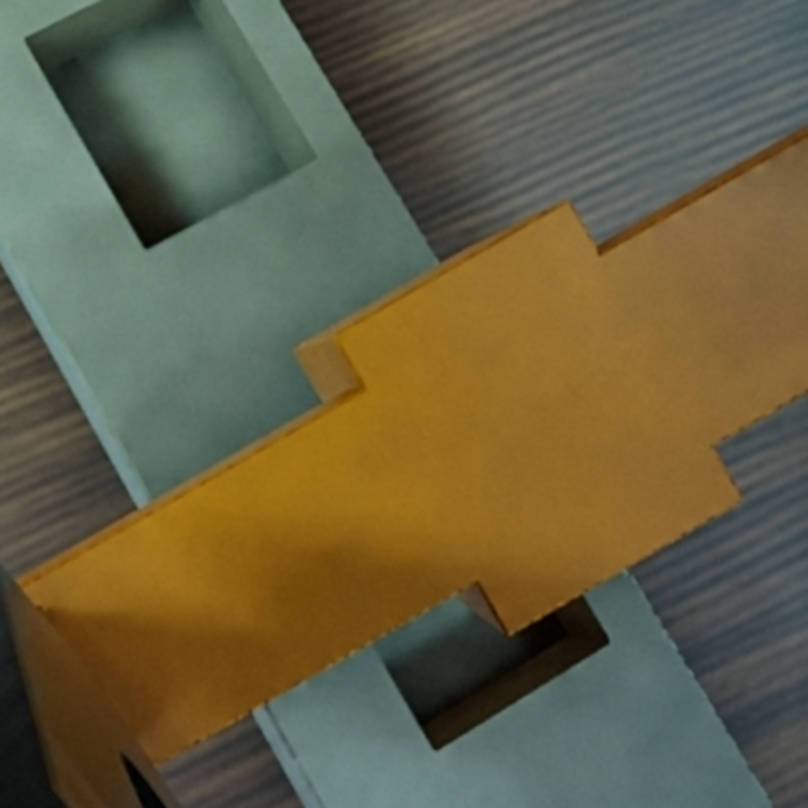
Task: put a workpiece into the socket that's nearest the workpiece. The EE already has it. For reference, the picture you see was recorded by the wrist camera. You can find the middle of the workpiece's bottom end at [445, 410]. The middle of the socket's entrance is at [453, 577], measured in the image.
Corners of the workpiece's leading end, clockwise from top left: [291, 349], [468, 247], [599, 472], [421, 574]
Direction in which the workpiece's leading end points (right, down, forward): [0.01, 0.01, 1.00]
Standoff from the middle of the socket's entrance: 5 mm
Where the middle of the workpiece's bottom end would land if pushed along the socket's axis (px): [431, 417]
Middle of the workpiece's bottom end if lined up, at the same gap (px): [469, 578]
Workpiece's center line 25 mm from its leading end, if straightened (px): [534, 371]
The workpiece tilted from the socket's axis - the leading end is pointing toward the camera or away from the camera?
Away
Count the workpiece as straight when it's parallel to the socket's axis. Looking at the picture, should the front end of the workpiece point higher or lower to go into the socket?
lower
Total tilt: 9.5°
